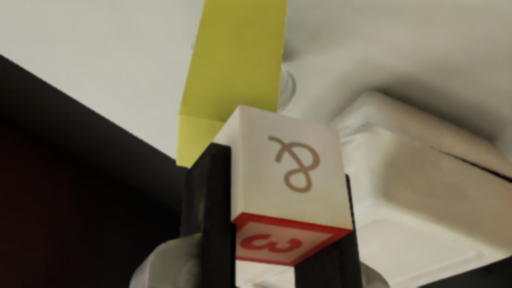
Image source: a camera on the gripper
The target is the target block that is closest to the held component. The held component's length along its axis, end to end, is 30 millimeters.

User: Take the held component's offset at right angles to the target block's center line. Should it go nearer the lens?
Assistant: No
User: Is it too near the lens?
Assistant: Yes
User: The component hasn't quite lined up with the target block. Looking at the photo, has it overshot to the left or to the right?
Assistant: It has overshot to the right.
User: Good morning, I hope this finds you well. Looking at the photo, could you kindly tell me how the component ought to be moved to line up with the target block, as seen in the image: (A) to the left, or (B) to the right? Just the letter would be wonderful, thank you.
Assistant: A
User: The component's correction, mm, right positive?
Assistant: -12.8 mm
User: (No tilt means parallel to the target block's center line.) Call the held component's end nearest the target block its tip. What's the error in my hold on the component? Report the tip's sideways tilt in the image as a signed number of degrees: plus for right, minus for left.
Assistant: -8°
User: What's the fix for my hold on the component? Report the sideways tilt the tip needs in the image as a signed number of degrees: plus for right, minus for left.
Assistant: 8°
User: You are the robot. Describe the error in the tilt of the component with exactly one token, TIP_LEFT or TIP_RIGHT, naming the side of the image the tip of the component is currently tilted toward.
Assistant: TIP_LEFT
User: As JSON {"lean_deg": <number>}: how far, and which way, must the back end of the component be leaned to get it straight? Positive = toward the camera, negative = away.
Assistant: {"lean_deg": 2}
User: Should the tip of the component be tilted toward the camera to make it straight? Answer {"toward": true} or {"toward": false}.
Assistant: {"toward": false}
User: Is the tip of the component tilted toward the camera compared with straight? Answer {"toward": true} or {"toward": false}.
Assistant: {"toward": true}
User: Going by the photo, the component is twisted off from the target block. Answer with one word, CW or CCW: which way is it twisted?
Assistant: CW
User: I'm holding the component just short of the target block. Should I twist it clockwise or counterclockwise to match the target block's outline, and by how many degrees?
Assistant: Counterclockwise, 17 degrees.
